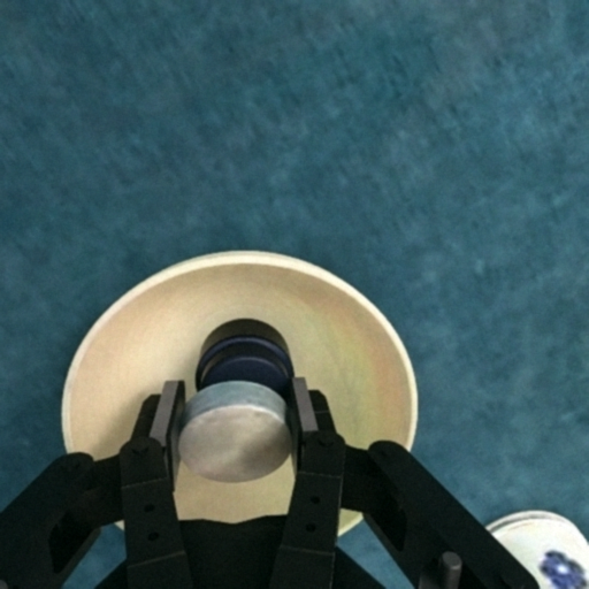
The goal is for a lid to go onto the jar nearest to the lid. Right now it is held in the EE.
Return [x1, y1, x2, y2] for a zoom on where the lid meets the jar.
[110, 300, 320, 510]
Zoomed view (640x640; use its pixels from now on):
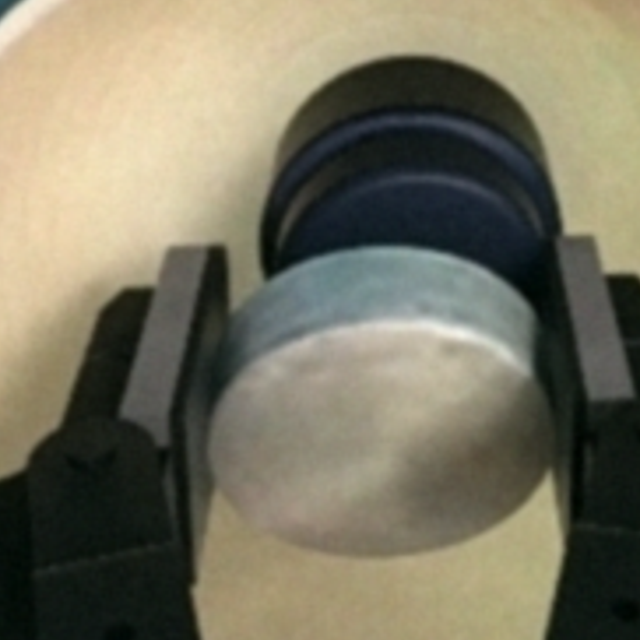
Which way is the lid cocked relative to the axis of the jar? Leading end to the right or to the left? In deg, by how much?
Left, 1°
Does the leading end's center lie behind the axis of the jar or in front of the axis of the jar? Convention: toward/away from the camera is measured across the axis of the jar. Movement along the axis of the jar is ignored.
Behind
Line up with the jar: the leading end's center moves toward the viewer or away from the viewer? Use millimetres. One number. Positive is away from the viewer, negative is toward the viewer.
-5.5
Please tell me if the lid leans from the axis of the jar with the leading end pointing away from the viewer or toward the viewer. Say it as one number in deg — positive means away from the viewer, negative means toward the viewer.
-15
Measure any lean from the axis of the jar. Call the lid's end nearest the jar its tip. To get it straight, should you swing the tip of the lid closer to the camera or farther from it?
farther
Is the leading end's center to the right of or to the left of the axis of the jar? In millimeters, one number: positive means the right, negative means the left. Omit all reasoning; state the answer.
-3.4
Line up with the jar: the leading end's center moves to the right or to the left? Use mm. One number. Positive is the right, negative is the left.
+3.4
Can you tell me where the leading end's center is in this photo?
(384, 367)
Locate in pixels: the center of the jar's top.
(412, 295)
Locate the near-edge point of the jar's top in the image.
(414, 169)
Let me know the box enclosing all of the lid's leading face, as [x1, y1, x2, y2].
[214, 244, 549, 477]
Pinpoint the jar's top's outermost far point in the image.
(411, 413)
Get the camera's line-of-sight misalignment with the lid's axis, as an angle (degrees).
47°
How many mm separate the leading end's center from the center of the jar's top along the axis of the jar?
7.5 mm
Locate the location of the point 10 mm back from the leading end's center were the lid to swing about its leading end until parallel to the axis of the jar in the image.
(382, 415)
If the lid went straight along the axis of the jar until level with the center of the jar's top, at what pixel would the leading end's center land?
(384, 334)
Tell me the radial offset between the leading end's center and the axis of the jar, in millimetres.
6.4 mm
